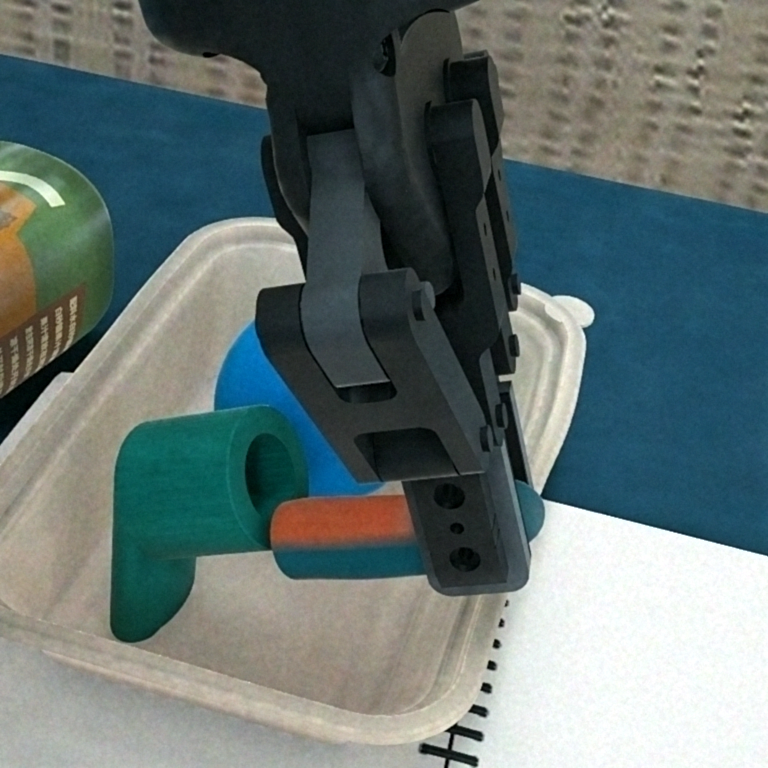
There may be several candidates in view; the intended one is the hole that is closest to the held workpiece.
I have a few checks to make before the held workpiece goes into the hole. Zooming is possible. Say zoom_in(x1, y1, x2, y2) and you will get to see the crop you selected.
zoom_in(120, 380, 450, 710)
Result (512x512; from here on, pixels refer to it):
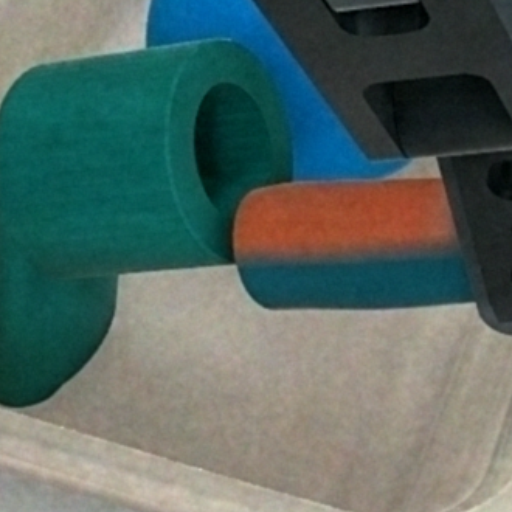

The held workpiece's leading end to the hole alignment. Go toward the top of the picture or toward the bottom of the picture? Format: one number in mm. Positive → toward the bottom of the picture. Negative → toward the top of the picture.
-15.1

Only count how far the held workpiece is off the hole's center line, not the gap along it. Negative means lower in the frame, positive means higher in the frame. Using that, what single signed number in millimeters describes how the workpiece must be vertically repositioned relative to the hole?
+15.1 mm
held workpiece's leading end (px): (265, 247)
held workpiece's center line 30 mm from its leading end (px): (443, 233)

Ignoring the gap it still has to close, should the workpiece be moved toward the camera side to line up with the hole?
Yes

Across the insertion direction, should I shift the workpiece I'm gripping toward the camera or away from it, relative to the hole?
I should shift it toward the camera.
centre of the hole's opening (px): (233, 150)
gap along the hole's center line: 3.3 mm

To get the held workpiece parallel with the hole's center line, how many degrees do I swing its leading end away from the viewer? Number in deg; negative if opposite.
1
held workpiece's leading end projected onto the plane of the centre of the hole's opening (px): (247, 249)
